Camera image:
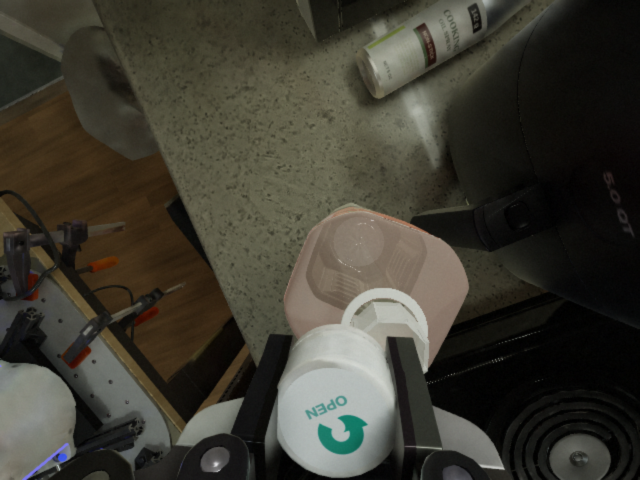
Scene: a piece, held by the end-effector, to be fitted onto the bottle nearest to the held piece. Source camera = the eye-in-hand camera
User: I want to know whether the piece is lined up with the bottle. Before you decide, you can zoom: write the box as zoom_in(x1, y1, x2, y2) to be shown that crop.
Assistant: zoom_in(210, 190, 500, 480)
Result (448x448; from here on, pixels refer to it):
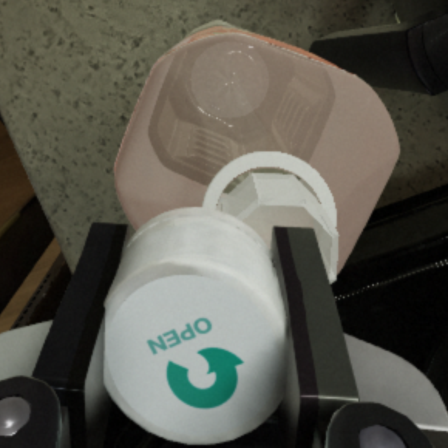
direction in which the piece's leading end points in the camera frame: [0.07, -0.10, 0.99]
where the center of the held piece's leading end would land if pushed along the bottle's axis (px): [199, 261]
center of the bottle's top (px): [279, 253]
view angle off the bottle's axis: 25.9°
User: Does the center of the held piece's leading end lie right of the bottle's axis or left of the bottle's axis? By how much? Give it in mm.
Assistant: left, 17 mm
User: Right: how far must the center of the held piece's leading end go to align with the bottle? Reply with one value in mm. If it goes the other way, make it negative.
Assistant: 17
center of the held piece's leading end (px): [198, 284]
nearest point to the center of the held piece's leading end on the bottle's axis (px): [286, 276]
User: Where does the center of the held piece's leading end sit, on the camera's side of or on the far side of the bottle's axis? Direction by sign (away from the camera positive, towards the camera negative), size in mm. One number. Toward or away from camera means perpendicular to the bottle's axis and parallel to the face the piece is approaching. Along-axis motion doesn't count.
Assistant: 1
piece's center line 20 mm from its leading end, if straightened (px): [193, 351]
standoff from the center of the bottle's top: 10 mm
